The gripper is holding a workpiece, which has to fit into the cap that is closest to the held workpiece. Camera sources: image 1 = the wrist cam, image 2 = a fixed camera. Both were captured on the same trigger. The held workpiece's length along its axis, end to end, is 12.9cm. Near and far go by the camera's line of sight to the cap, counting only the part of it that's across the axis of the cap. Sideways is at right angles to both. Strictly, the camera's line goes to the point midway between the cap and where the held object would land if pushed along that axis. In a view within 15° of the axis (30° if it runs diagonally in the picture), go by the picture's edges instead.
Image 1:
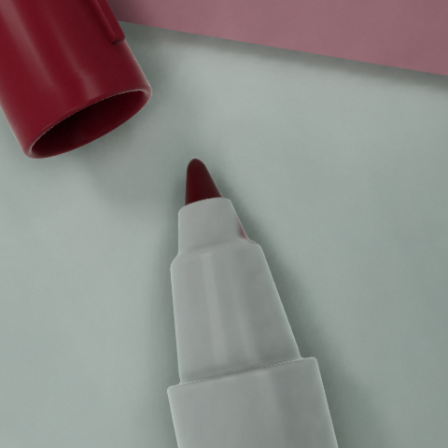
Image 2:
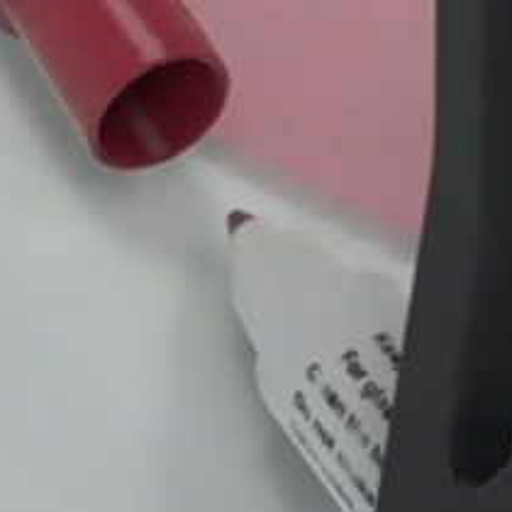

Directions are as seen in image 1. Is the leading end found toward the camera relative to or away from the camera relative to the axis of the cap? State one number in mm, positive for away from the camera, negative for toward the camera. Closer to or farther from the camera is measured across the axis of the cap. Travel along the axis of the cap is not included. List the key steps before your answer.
Image 1: leading end at (193, 156), cap at (90, 125)
Image 2: leading end at (231, 212), cap at (161, 113)
Let g be the gap along the axis, d the offset away from image 1's camera, and s the offset to the right in image 1
s ≈ 8.7 mm
In image 1 it looks 8.4 mm out along the axis: 0.97 g + 0.24 d - 0.01 s = 8.4
In image 2 it looks 0.2 mm across the axis (right is positive): -0.87 d + 0.49 s = 0.2
Solving: g = 7.6 mm, d = 4.7 mm
=> 4.7
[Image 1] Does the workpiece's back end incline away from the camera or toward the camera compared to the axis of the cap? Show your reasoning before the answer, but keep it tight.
If it were straight, the workpiece would be seen about 83° from end-on
It's seen about 71° from end-on
Its back end leans 83 - 71 = 12° toward the camera, so its leading end points away from the camera
=> Toward
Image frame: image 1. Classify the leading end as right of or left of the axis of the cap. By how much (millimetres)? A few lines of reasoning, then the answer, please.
Leading end at (193, 156), cap at (90, 125)
Gap along the axis ≈ 7.7 mm
Pushed straight in, it lands at (162, 97)
Its miss has a component of 77.1 px right
Scale that way ≈ 8.9 px/mm
Offset = 77.1 / 8.9 = 8.7 mm
=> Right, 8.7 mm
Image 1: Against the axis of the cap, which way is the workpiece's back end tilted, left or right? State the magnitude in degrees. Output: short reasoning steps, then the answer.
Leading end at (193, 156)
30 mm back along its center line: (250, 418)
If it were straight, that would be at (314, 386)
The difference has a component of 71.4 px left
At about 9.02 px/mm, that's 71.4 / 9.02 = 7.9 mm
Its back end leans asin(7.9 / 30) = 15° that way, so its leading end points right
=> Left, 15°
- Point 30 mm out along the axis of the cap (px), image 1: (217, 369)
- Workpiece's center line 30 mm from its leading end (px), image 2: (362, 377)
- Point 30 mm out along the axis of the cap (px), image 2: (314, 338)
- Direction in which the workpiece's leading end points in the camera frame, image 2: [-0.36, -0.41, 0.84]
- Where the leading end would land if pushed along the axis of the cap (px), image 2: (195, 159)
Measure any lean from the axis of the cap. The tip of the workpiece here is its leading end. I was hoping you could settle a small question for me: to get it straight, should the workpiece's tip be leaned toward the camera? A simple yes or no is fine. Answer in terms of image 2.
Yes
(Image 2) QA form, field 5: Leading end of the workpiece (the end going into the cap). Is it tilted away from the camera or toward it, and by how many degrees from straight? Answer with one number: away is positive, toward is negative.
19°
